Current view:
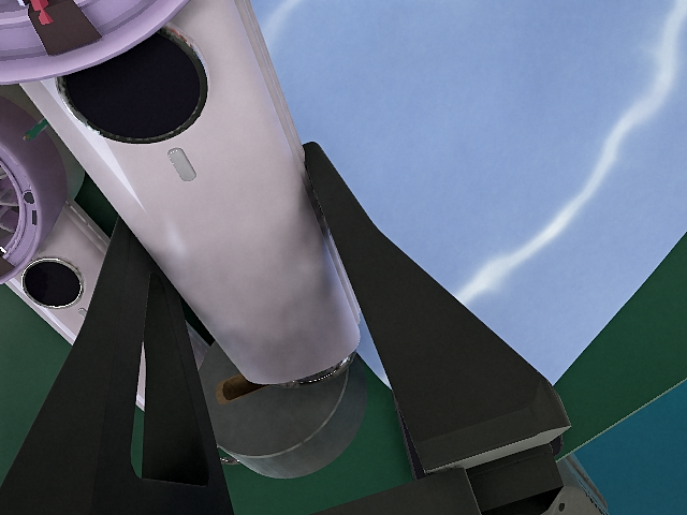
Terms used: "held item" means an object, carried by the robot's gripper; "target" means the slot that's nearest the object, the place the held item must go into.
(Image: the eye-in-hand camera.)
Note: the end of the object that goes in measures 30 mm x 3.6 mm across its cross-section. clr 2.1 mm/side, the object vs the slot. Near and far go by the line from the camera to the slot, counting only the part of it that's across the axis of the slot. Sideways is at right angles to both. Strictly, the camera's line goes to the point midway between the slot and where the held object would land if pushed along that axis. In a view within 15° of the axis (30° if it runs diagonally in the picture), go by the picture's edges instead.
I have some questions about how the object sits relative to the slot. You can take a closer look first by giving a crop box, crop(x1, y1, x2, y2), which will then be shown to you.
crop(40, 95, 460, 515)
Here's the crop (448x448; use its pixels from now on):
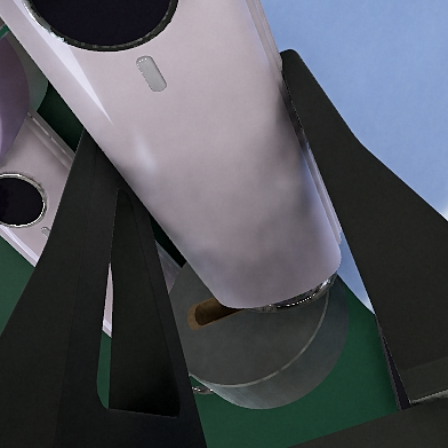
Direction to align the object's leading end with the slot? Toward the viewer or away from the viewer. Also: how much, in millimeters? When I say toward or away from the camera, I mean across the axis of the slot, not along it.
17 mm away
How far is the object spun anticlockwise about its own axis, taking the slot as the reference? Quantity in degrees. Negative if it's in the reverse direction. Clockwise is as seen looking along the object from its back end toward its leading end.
-1
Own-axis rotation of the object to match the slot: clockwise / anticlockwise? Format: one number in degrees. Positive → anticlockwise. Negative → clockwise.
1
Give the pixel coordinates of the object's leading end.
[297, 304]
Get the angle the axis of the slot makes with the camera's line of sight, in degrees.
34
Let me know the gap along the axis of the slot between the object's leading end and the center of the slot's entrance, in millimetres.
3
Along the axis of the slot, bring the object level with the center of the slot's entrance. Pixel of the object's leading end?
[300, 308]
